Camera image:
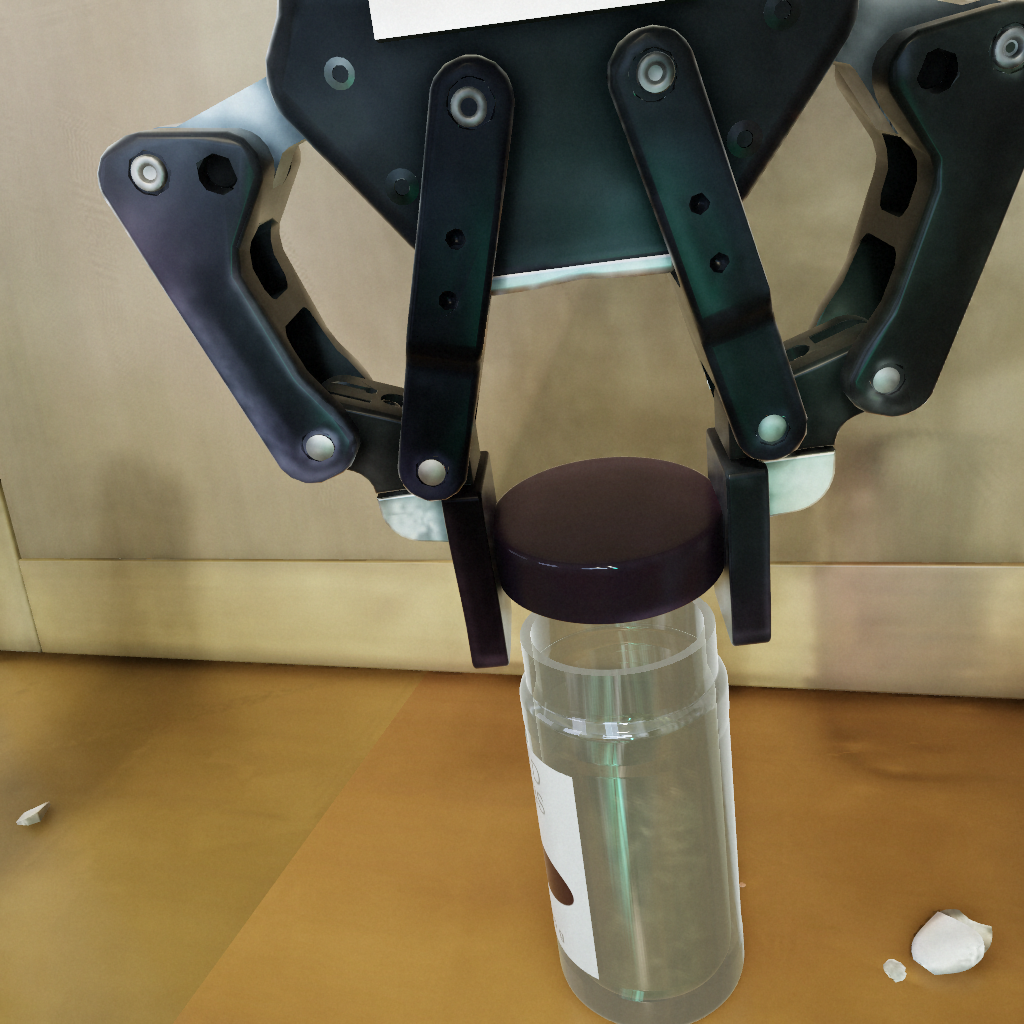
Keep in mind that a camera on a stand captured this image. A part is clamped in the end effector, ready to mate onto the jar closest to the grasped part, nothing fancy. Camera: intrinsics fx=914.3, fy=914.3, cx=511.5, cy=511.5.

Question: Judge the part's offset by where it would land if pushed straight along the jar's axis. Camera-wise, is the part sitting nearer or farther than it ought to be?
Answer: farther

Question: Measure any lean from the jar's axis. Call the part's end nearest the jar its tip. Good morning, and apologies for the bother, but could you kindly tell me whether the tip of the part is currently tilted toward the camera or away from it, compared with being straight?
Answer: Away
